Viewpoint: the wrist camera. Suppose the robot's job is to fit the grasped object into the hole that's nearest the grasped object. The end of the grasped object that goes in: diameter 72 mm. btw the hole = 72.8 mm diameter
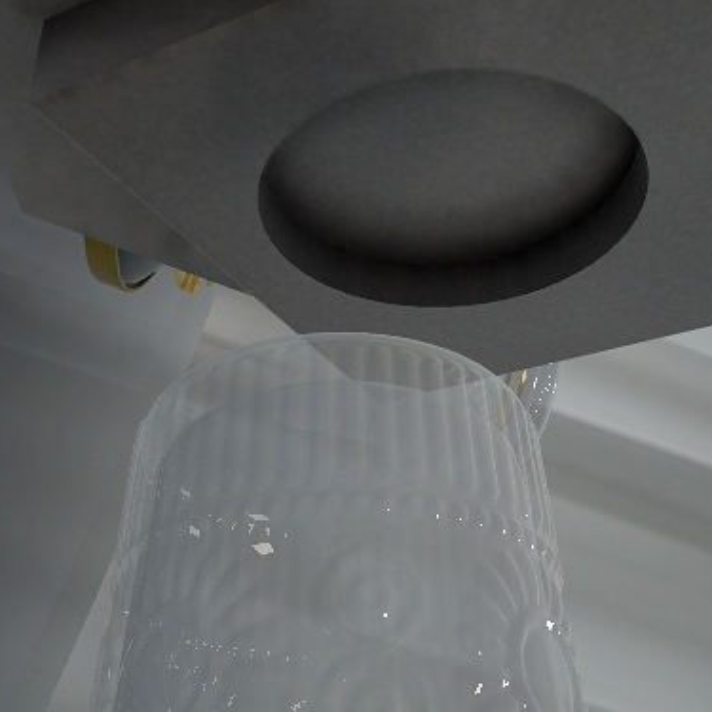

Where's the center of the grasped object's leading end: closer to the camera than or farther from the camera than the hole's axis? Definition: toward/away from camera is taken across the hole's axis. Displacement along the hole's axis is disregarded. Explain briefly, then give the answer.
Leading end at (339, 430), hole at (452, 207)
Gap along the axis ≈ 37.8 mm
Pushed straight in, it lands at (338, 258)
Its miss has a component of 46.9 px farther from the camera
Scale that way ≈ 2.96 px/mm
Offset = 46.9 / 2.96 = 15.8 mm
So: Farther
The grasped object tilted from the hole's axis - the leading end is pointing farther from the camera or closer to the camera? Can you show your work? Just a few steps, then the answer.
If it were straight, the grasped object would be seen about 66° from end-on
It's seen about 60° from end-on
Its tail end leans 66 - 60 = 6° closer to the camera, so its leading end points farther from the camera
So: Farther
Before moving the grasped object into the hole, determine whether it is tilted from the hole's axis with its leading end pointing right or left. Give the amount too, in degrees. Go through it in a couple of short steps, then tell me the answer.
Leading end at (339, 430)
30 mm back along its center line: (340, 587)
If it were straight, that would be at (339, 593)
The difference has a component of 1.5 px right
At about 5.97 px/mm, that's 1.5 / 5.97 = 0.3 mm
Its tail end leans asin(0.3 / 30) = 1° that way, so its leading end points left
So: Left, 1°
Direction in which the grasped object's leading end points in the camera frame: [-0.04, -0.82, 0.58]
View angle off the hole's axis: 53°
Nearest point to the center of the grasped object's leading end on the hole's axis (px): (465, 387)
